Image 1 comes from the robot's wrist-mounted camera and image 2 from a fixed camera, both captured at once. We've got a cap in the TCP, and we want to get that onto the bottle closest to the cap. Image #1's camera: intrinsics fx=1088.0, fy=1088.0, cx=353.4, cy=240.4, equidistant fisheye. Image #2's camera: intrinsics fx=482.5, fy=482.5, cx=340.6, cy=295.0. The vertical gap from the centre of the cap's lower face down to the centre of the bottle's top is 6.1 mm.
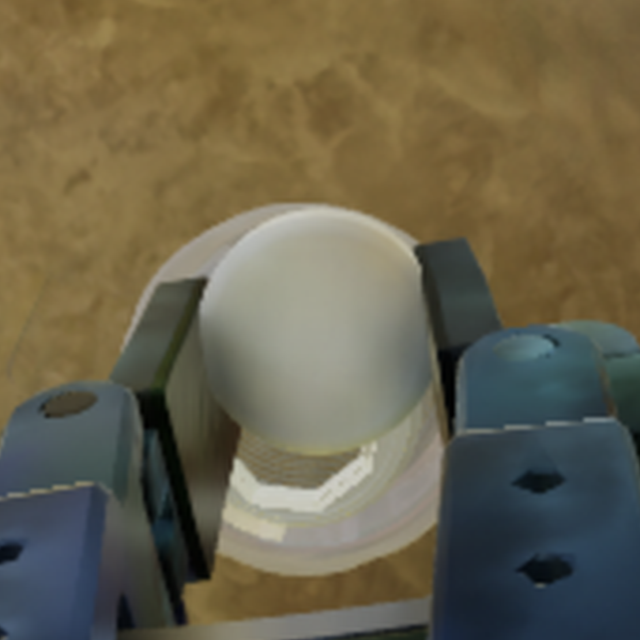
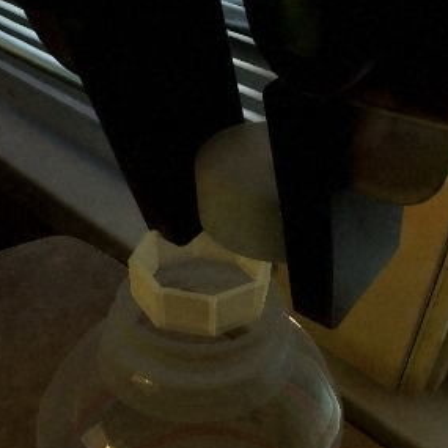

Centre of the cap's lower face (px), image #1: (321, 324)
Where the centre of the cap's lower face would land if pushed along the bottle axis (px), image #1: (321, 321)

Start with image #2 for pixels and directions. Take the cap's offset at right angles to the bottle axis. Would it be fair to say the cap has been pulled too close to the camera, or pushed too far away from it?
pushed

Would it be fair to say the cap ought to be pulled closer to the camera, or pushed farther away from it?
pulled

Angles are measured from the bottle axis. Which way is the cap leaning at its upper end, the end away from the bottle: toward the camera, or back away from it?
Toward the camera

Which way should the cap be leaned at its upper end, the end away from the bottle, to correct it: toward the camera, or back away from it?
Back away from it
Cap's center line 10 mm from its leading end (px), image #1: (318, 339)

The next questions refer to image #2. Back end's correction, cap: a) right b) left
a

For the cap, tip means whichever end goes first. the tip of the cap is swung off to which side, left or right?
right
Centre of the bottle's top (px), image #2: (204, 256)
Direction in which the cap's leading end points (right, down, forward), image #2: [-0.09, 0.73, 0.68]
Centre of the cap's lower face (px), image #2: (284, 212)
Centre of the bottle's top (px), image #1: (292, 428)

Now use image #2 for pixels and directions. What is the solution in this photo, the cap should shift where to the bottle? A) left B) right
A

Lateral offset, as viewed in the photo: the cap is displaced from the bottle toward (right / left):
Right
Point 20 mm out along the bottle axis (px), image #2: (205, 139)
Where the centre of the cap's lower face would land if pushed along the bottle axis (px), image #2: (280, 242)
